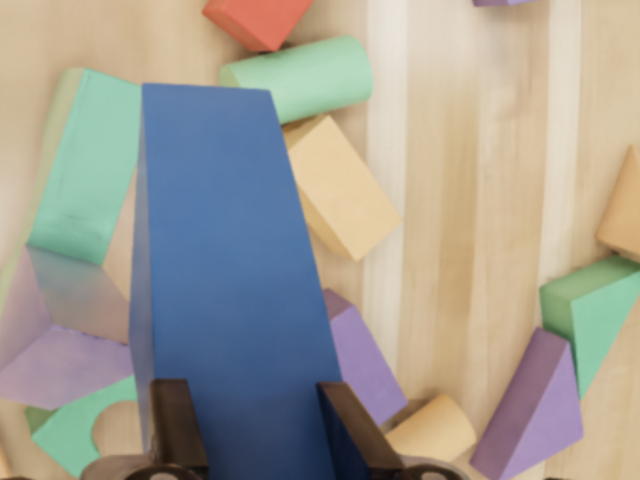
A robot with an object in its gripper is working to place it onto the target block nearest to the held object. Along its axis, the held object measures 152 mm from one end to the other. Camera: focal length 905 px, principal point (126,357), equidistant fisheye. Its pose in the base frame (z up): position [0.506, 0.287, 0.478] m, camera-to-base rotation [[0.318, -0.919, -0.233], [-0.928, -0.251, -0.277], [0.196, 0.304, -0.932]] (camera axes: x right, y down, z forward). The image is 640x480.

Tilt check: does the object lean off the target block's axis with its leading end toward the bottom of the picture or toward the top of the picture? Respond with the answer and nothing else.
up
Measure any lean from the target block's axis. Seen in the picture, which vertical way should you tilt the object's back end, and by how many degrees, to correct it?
Up, 3°
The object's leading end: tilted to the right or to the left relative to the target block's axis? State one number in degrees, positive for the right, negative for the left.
9
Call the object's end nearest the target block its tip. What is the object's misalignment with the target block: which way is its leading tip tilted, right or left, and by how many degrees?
Right, 9 degrees
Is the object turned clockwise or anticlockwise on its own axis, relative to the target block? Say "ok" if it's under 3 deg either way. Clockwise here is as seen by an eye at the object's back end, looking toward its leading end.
anticlockwise
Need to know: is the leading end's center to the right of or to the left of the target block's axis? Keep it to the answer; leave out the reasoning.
right
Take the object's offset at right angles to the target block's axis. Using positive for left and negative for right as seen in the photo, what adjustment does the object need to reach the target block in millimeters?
+5 mm
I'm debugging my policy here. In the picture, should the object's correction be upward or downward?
Downward
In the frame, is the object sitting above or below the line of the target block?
Above
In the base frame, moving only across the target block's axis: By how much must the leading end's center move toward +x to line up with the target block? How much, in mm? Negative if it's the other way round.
-4
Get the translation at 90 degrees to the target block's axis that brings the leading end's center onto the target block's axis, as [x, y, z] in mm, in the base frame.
[-3.7, 3.7, 0.0]
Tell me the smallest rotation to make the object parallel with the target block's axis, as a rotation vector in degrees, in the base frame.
[8, 6, 0]
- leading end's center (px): (197,215)
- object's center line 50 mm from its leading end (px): (221,259)
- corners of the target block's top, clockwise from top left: (85,66), (161,92), (102,266), (26,244)
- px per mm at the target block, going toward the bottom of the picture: 2.2
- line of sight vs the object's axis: 14 deg
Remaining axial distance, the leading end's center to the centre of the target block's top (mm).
Unclear from nearly end-on: probably 118 to 160 mm. A look from the side would settle it.
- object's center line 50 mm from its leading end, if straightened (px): (254,248)
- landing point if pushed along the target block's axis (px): (104,162)
